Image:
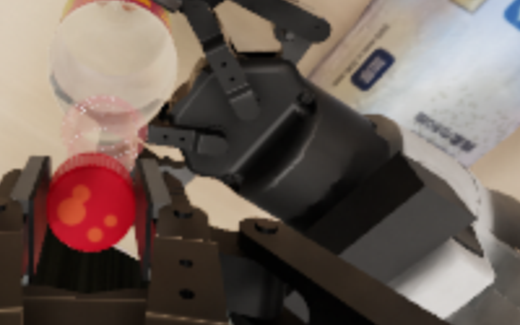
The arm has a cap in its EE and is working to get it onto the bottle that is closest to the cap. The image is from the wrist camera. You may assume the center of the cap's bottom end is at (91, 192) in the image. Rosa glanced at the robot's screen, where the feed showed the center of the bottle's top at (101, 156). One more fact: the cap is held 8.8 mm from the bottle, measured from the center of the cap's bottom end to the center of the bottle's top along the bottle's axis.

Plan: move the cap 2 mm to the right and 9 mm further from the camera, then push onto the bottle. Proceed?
Not yet. That move goes the wrong way. Swing the cap's tail end 2 degrees to the left and 22 degrees further from the camera, pivoting on its leading end. Move the cap 2 mm to the right and 9 mm nearer to the camera. Then guide it straight on.
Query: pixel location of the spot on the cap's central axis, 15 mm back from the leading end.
(91, 209)
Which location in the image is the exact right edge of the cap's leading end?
(133, 196)
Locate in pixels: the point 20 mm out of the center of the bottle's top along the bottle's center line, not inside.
(98, 195)
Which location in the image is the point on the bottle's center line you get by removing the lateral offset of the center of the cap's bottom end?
(100, 172)
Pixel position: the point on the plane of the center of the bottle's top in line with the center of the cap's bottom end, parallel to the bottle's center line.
(93, 176)
